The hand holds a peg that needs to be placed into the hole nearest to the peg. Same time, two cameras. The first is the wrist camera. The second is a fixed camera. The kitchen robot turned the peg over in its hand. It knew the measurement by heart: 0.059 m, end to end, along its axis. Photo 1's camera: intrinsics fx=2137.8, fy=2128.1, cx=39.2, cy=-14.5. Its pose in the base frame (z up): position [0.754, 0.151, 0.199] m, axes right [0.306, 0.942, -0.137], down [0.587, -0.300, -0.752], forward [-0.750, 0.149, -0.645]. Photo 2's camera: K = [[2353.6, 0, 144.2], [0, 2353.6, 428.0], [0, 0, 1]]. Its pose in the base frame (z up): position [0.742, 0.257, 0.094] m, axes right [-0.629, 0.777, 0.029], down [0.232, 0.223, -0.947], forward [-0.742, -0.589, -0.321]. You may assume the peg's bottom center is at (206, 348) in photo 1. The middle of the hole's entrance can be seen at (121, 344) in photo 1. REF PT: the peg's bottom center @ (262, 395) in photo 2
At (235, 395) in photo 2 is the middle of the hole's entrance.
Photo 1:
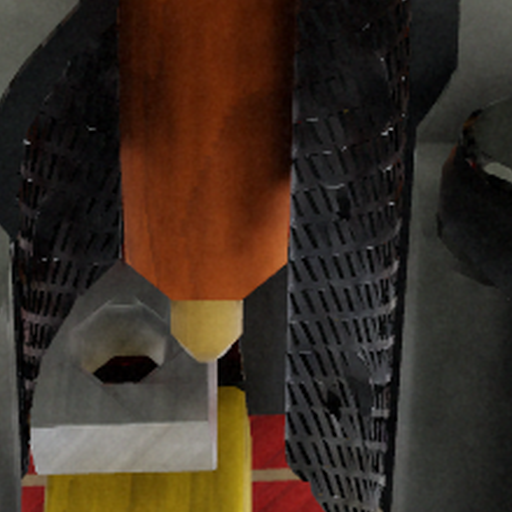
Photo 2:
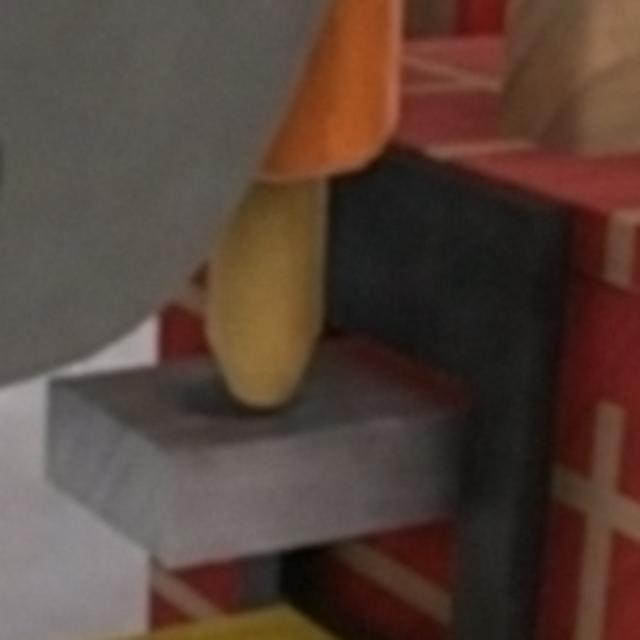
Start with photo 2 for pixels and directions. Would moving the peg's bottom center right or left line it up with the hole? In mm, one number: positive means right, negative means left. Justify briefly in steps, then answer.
Bottom at (262, 395), hole at (235, 395)
Gap along the axis ≈ 2.7 mm
Pushed straight in, it lands at (260, 440)
Its miss has a component of 27.1 px right
Scale that way ≈ 16.92 px/mm
Offset = 27.1 / 16.92 = 1.6 mm
=> -1.6
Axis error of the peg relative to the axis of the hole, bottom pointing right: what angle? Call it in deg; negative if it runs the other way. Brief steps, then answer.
Bottom at (262, 395)
10 mm back along its center line: (266, 231)
If it were straight, that would be at (271, 225)
The difference has a component of 4.2 px left
At about 18.03 px/mm, that's 4.2 / 18.03 = 0.2 mm
Its upper end leans asin(0.2 / 10) = 1° that way, so its bottom points right
=> 1
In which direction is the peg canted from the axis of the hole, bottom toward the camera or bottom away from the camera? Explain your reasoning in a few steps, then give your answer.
If it were straight, the peg would be seen about 72° from end-on
It's seen about 66° from end-on
Its upper end leans 72 - 66 = 6° toward the camera, so its bottom points away from the camera
=> Away
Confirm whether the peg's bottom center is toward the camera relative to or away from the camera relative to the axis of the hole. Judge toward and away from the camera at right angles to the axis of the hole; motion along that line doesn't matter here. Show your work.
Photo 2: bottom at (262, 395), hole at (235, 395)
Photo 1: bottom at (206, 348), hole at (121, 344)
Let g be the gap along the axis, d the offset away from photo 2's camera, and s the offset to the right in photo 2
s ≈ 1.6 mm
In photo 2 it looks 0.1 mm out along the axis: 0.95 g + 0.31 d = 0.1
In photo 1 it looks 7.2 mm across the axis (right is positive): -0.74 d + 0.67 s = 7.2
Solving: g = 2.8 mm, d = -8.3 mm
=> Toward
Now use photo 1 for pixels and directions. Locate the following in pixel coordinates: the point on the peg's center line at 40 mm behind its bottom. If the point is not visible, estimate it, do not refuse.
(205, 36)
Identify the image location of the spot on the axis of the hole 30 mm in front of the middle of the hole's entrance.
(79, 104)
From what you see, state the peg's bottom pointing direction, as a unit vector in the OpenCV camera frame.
[0.06, 0.70, 0.71]
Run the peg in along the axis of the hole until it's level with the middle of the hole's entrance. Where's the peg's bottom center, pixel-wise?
(209, 368)
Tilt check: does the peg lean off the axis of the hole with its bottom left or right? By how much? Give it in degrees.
Left, 4°
